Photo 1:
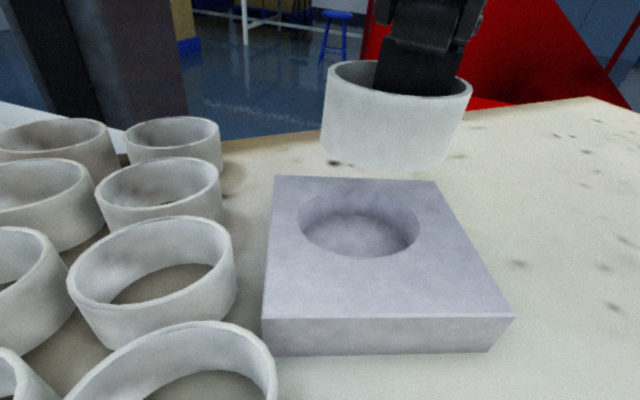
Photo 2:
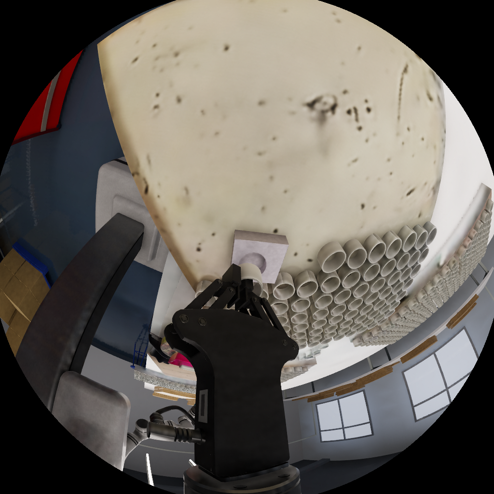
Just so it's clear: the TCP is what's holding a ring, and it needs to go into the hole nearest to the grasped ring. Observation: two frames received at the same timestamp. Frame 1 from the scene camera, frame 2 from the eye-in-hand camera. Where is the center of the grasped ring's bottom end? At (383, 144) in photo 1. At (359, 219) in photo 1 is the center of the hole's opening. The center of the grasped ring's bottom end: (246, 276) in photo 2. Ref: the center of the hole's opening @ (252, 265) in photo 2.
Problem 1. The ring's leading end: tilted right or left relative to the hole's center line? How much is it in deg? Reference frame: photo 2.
0 degrees

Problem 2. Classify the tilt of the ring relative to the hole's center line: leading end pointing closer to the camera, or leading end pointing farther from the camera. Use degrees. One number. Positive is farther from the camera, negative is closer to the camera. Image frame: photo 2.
1

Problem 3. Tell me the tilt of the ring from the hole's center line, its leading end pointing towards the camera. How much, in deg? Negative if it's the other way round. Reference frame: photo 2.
-1

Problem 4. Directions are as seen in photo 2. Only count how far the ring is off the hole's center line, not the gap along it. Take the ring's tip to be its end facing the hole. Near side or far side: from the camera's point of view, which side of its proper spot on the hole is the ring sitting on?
Near side
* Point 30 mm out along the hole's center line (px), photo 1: (380, 122)
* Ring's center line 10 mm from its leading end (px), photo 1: (392, 108)
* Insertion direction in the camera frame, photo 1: [-0.09, 0.79, 0.61]
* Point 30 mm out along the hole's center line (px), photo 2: (254, 288)
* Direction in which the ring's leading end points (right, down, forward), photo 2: [-0.03, -0.59, 0.81]
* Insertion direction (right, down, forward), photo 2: [-0.03, -0.60, 0.80]
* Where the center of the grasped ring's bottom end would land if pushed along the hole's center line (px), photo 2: (246, 262)
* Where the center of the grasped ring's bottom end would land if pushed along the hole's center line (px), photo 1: (369, 203)

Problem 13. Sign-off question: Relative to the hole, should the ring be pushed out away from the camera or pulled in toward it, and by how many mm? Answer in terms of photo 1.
In toward the camera, 8.5 mm

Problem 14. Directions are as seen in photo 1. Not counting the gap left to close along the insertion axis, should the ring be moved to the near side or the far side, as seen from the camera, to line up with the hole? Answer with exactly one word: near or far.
near

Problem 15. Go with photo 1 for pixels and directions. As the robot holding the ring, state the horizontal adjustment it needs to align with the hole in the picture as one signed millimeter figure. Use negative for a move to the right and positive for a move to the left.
+2.0 mm

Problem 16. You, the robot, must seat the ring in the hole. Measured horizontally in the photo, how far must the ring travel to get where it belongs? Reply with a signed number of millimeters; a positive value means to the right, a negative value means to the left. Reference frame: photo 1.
-2.0 mm
